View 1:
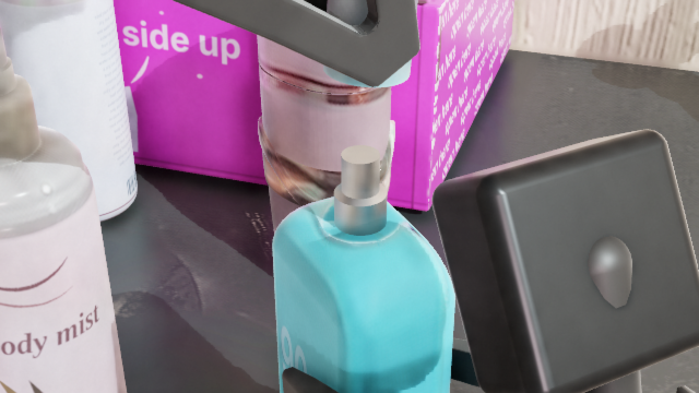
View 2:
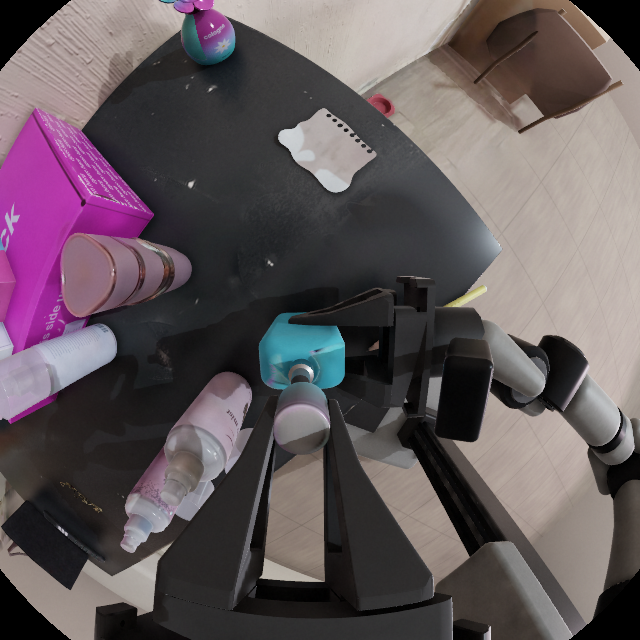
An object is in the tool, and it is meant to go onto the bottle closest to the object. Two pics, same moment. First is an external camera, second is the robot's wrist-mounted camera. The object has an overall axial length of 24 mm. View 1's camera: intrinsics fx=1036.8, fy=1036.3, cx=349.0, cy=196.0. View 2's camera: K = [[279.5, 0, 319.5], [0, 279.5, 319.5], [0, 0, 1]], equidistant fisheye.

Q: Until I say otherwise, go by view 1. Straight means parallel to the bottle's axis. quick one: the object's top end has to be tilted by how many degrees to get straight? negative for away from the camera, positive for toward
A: +2°
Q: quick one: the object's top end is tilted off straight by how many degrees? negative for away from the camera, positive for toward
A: -2°
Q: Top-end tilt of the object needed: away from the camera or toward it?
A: The top end needs tilting 2° toward the camera.
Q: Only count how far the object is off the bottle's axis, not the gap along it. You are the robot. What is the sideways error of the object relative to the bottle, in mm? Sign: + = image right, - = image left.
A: +1.4 mm
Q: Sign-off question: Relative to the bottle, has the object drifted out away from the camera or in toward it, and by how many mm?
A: In toward the camera, 1.2 mm
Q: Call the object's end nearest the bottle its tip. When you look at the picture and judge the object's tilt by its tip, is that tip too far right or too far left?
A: The tip is too far left.
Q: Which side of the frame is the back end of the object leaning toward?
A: Right
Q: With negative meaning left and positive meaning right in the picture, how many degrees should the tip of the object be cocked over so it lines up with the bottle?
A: 4°
